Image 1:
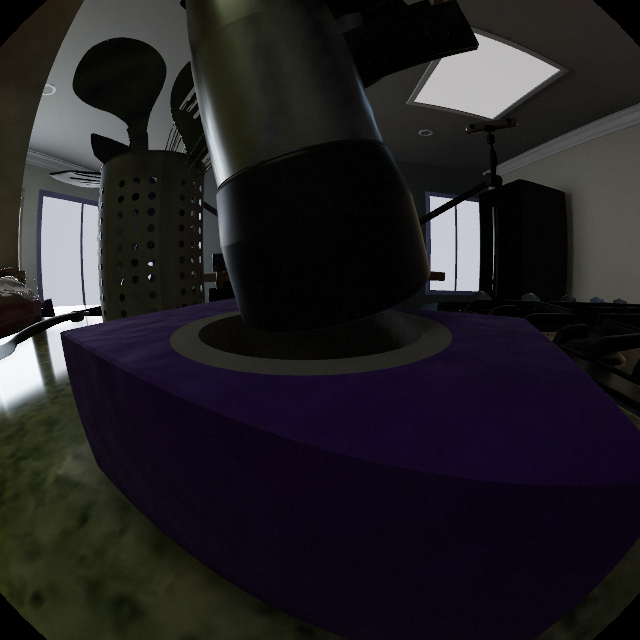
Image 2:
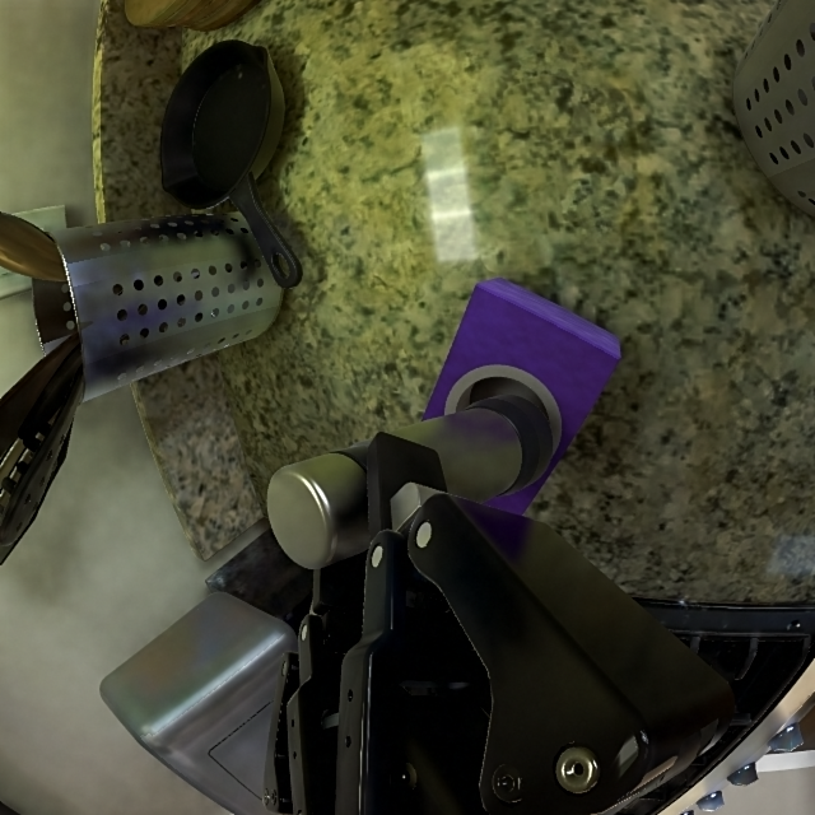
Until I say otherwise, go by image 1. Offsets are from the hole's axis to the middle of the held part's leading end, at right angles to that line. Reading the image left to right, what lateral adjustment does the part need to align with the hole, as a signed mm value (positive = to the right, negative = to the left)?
-6.4 mm
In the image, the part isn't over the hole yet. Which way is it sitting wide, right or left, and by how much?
Right, 6.4 mm
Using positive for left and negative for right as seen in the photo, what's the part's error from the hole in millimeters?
-6.4 mm
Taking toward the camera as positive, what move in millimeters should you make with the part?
6.9 mm
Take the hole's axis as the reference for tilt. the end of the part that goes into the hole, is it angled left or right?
right
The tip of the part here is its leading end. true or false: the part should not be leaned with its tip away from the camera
true
